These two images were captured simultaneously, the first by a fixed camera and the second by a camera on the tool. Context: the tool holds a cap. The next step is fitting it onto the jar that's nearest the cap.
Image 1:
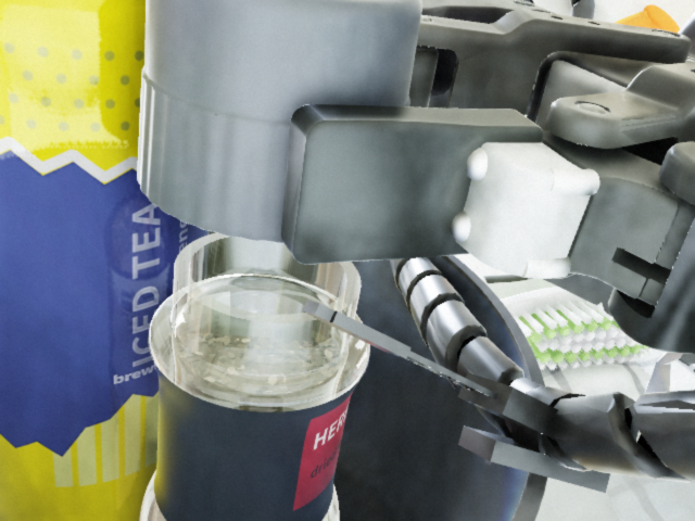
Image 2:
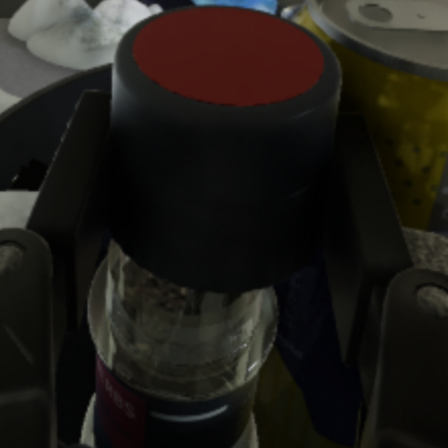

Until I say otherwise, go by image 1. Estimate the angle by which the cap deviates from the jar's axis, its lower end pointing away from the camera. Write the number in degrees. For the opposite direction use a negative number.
1

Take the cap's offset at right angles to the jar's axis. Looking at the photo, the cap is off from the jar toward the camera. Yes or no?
No

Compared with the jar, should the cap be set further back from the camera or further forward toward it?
Further forward

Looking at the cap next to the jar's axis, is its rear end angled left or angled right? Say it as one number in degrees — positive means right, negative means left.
-1

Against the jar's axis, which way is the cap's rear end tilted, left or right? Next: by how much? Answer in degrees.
1° left

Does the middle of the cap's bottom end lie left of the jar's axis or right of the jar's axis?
left
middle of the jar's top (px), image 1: (269, 270)
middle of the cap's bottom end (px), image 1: (271, 181)
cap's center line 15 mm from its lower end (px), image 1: (278, 95)
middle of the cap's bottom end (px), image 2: (214, 199)
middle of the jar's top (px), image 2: (187, 253)
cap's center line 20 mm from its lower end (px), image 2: (222, 114)
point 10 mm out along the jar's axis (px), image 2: (191, 216)
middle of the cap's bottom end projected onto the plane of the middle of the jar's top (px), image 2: (208, 256)
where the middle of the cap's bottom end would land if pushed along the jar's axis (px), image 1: (262, 258)
